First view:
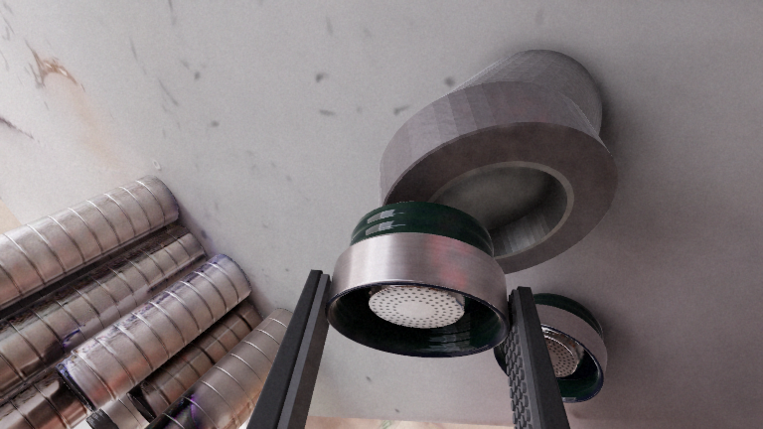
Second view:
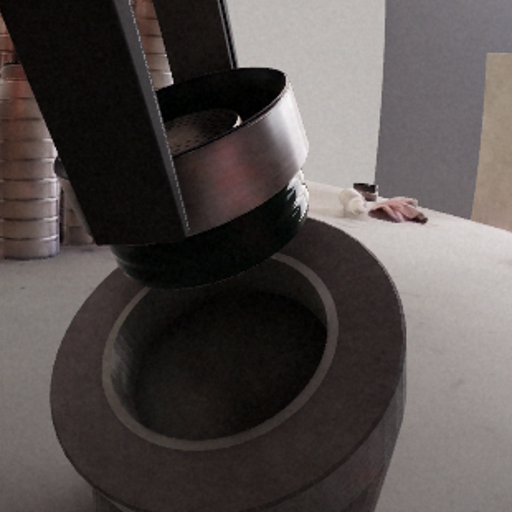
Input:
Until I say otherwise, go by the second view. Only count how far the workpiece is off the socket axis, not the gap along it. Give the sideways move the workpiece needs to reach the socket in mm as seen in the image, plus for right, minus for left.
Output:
-12.4 mm
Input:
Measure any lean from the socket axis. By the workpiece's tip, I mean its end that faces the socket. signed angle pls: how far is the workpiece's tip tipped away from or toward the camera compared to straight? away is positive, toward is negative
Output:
-10°
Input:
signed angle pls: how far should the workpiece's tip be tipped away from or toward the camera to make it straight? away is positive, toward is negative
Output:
+10°
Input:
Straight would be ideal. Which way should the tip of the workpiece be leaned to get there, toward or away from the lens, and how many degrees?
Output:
Away from the lens, 10°
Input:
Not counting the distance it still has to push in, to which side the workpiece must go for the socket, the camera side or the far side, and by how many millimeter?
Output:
To the camera side, 31.7 mm.
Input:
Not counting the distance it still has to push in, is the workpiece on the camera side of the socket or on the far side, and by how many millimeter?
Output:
On the far side, 31.7 mm.
